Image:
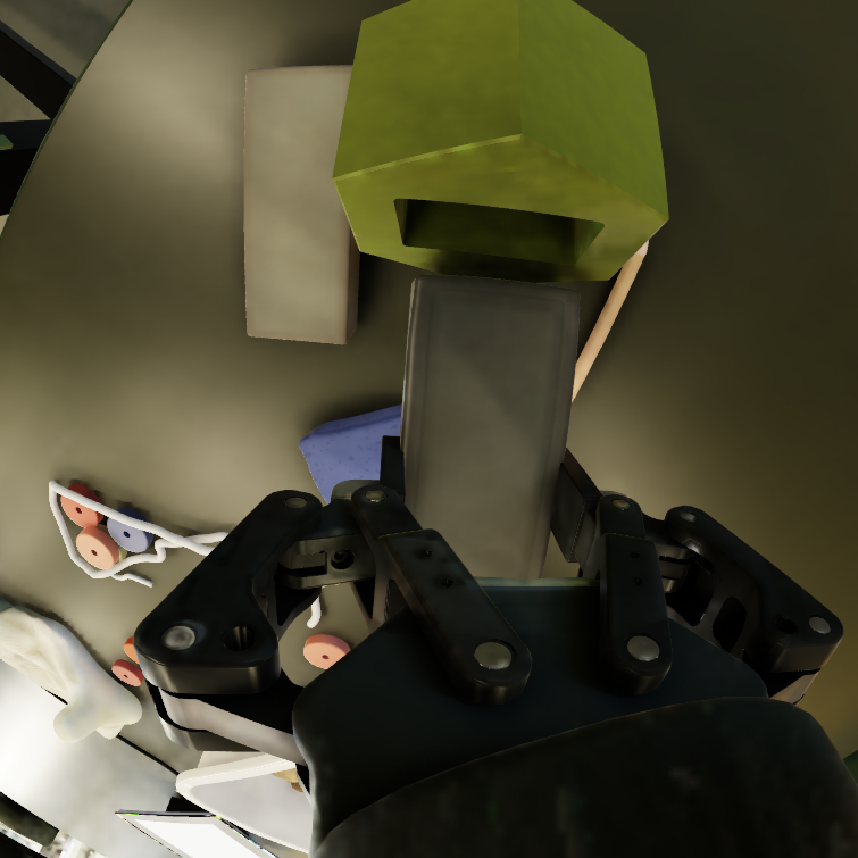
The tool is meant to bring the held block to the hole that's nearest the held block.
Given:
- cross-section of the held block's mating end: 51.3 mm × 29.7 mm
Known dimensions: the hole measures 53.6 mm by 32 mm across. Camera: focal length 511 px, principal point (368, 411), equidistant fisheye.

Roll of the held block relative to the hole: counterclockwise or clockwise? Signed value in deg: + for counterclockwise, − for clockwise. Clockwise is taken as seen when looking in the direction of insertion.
-6

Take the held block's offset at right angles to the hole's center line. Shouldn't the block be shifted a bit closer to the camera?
Yes

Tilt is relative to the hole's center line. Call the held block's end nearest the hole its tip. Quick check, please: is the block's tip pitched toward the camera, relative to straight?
Yes

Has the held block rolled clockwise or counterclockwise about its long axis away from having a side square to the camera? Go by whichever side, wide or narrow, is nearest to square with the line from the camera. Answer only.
clockwise

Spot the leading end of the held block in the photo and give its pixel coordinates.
(492, 282)

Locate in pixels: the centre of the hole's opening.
(495, 233)

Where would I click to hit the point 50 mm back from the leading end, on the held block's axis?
(478, 437)

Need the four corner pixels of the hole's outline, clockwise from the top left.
(393, 197), (606, 223), (574, 266), (401, 246)

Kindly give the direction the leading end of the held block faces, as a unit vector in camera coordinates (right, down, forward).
[0.07, -0.98, -0.17]

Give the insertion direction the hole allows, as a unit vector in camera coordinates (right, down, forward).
[0.12, -0.99, 0.06]

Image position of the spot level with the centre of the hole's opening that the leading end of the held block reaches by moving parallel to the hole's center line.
(493, 266)

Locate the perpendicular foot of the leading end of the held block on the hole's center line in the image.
(494, 251)

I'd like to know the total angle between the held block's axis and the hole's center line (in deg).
14 degrees
